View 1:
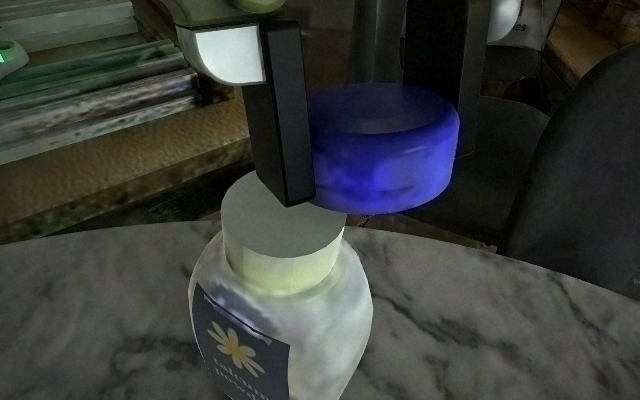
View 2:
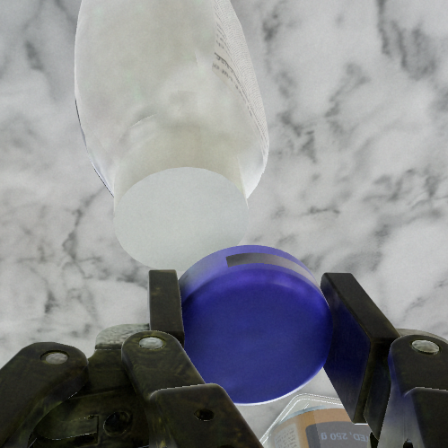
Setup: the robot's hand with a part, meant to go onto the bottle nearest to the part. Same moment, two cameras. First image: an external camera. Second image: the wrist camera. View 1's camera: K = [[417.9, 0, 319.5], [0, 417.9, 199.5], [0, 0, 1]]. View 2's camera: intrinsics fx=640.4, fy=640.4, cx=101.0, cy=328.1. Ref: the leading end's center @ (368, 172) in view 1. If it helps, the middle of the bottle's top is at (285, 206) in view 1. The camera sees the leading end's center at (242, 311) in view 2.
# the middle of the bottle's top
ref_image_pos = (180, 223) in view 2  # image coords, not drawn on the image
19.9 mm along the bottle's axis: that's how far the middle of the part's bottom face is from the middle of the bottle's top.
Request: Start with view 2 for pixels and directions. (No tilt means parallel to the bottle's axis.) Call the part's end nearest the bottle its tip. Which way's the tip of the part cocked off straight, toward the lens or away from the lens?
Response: Away
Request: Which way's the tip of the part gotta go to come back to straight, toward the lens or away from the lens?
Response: Toward
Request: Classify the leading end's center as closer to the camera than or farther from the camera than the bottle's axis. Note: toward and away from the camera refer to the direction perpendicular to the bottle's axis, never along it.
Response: farther
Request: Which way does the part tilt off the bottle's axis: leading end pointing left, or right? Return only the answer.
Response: left
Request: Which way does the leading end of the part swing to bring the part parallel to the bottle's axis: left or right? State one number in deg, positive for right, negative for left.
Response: 2
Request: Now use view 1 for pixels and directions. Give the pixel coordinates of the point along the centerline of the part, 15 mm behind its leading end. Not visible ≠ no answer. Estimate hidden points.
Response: (369, 114)
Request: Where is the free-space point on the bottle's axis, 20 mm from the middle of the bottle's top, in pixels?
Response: (287, 153)
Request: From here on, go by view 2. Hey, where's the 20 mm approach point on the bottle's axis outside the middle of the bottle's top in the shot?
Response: (184, 274)
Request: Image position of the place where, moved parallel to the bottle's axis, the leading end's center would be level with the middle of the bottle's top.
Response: (234, 260)
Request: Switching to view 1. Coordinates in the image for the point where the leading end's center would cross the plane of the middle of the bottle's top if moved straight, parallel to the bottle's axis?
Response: (356, 223)
